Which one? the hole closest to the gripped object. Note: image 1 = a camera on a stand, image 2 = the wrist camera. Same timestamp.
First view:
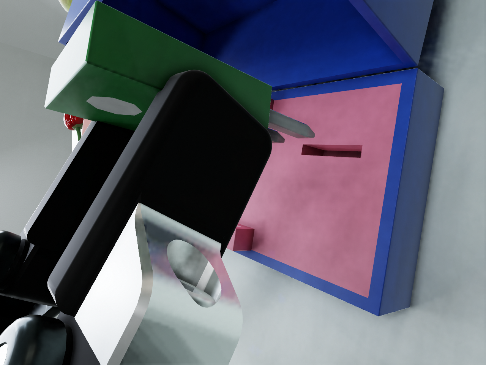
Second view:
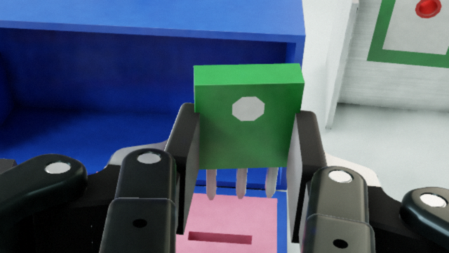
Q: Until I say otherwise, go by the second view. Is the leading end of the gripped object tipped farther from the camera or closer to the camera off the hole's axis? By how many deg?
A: 3° closer
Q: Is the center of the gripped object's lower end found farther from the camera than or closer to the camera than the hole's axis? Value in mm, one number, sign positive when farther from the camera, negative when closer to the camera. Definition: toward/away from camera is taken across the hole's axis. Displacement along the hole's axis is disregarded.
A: -2.6
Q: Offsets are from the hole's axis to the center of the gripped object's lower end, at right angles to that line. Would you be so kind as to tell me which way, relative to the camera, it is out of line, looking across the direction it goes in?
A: Toward the camera
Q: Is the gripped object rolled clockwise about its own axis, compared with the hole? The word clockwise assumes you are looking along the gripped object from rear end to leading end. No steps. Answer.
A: no
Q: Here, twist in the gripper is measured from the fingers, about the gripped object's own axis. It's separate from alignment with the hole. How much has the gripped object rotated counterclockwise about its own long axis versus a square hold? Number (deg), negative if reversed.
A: 9
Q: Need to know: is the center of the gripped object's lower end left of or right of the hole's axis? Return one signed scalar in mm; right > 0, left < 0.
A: 6.9
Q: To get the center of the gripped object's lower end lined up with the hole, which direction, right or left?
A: left
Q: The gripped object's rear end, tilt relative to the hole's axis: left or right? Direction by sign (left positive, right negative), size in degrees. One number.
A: -1
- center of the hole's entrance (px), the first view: [329, 150]
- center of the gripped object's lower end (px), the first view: [283, 140]
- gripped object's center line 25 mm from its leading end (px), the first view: [207, 114]
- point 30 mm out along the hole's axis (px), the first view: [266, 132]
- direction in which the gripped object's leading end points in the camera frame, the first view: [0.76, 0.16, 0.64]
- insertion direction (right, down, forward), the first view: [0.77, 0.11, 0.63]
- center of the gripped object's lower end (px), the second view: [240, 198]
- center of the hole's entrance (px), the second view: [220, 237]
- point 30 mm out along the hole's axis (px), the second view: [220, 191]
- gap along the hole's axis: 29.8 mm
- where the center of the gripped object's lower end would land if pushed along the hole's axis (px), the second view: [237, 244]
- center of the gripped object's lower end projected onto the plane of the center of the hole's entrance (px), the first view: [345, 158]
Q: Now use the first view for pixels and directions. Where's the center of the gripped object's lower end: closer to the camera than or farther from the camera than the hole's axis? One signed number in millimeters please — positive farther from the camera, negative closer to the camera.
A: -7.3
